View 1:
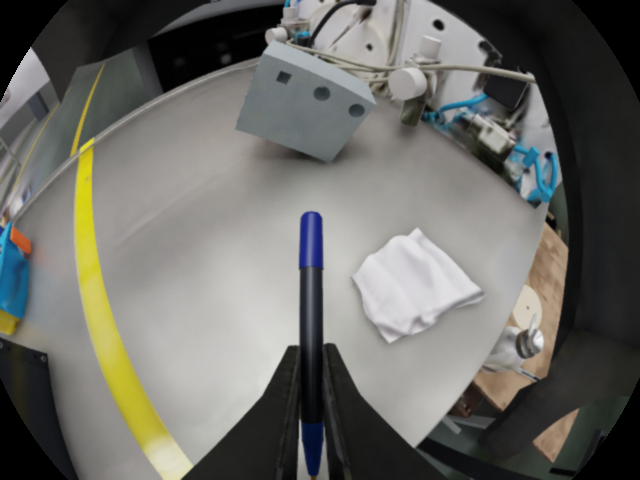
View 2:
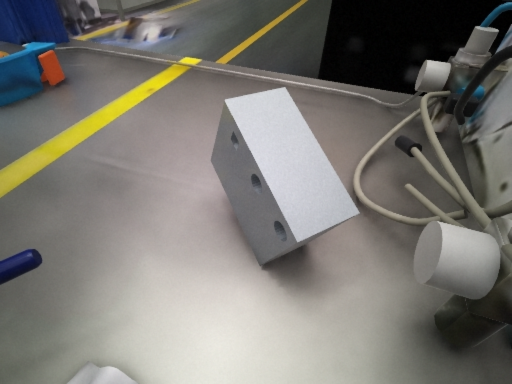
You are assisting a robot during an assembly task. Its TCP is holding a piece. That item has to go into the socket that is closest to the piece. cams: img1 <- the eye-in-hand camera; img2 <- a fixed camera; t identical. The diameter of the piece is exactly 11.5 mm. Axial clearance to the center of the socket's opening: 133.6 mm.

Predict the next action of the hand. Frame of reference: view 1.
Tilt the piece's rear end 9° closer to the camera, pivoting on its leading end. Shift the piece 7 mm right and 3 mm closer to the camera. Then slide it straight in.
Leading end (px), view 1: (311, 215)
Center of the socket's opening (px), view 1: (321, 93)
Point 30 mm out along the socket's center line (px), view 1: (322, 108)
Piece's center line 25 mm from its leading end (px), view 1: (311, 263)
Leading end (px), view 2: (37, 256)
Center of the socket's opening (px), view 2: (256, 184)
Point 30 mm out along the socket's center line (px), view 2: (217, 197)
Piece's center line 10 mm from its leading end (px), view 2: (16, 265)
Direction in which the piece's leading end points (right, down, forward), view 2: [0.86, -0.43, 0.29]
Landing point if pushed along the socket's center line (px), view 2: (251, 182)
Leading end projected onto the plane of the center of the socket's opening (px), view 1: (314, 96)
